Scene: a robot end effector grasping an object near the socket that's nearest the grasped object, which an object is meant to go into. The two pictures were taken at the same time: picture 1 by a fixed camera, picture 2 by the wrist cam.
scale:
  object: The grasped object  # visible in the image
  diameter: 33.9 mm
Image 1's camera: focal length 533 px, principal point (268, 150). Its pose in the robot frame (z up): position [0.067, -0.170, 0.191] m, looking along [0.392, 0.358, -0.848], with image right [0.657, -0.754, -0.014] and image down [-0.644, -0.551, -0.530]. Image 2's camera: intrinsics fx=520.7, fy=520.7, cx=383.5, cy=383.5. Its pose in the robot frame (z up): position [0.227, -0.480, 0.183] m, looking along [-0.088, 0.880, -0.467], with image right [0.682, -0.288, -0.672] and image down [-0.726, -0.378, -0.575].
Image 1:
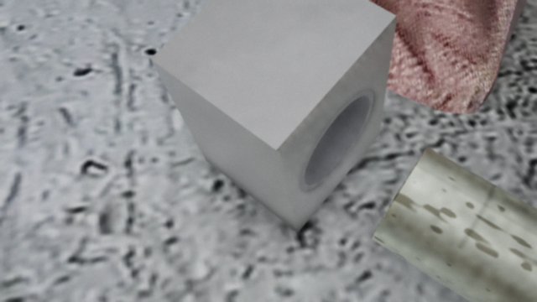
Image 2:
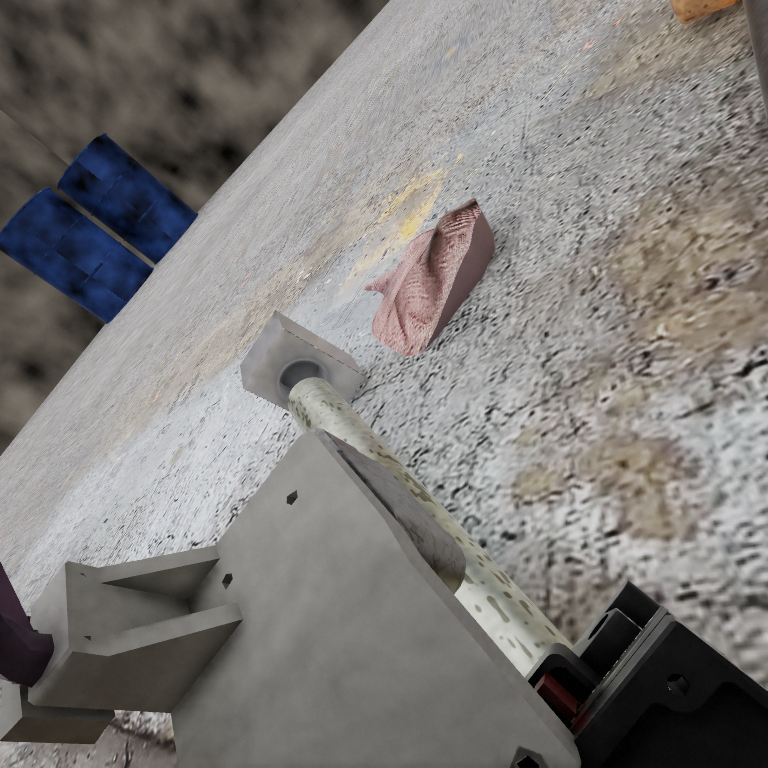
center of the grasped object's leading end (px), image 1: (399, 192)
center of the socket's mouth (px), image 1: (337, 141)
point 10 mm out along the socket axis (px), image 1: (362, 158)
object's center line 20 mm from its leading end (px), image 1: (456, 227)
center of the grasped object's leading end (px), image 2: (311, 400)
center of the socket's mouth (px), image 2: (303, 382)
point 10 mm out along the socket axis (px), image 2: (305, 387)
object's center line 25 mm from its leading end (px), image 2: (322, 413)
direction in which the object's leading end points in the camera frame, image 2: [-0.40, -0.33, 0.85]
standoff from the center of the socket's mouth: 25.4 mm
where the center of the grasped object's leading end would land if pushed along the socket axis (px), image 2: (305, 386)
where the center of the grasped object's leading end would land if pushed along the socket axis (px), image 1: (335, 148)
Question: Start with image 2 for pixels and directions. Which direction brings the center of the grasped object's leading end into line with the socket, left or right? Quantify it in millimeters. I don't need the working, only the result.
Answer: 0.7 mm left
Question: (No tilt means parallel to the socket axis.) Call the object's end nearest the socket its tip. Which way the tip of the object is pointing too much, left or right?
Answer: It points too much to the left.
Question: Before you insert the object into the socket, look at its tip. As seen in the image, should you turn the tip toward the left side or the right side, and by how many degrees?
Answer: The right side, 7.0 degrees
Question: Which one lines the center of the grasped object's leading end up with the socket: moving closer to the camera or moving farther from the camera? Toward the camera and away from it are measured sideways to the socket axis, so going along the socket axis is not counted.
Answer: closer
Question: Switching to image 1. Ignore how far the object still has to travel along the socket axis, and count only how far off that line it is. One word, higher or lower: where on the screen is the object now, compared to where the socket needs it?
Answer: lower
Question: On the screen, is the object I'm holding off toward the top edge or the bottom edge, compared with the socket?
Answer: bottom
